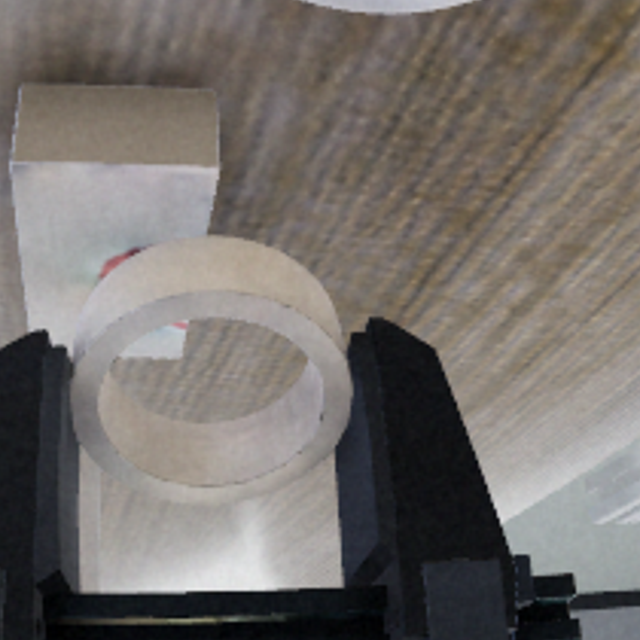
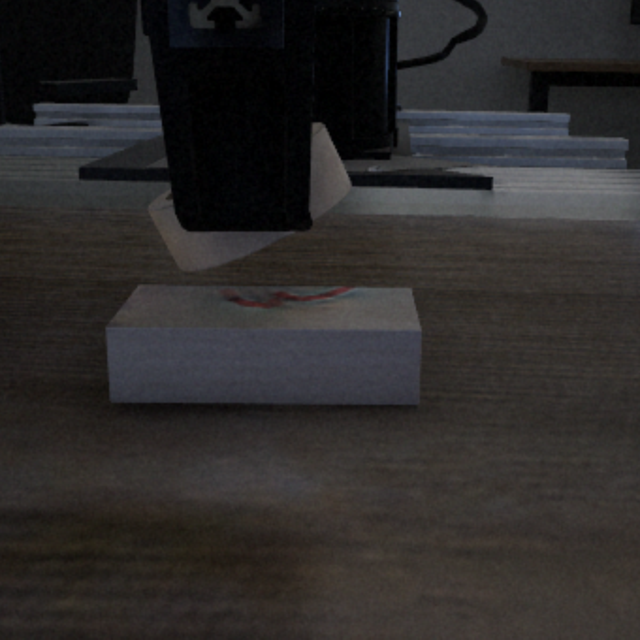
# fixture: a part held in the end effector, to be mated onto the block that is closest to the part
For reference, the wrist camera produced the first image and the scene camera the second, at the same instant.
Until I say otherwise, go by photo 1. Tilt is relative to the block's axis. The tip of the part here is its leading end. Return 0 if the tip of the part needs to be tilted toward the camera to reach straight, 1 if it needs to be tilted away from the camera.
0
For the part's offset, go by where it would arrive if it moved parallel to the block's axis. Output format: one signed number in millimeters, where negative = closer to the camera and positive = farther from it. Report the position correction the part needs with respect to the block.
1
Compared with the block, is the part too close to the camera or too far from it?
Too close
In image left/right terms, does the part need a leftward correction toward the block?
Yes
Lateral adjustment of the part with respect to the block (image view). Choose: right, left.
Left
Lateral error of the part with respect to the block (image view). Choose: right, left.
Right
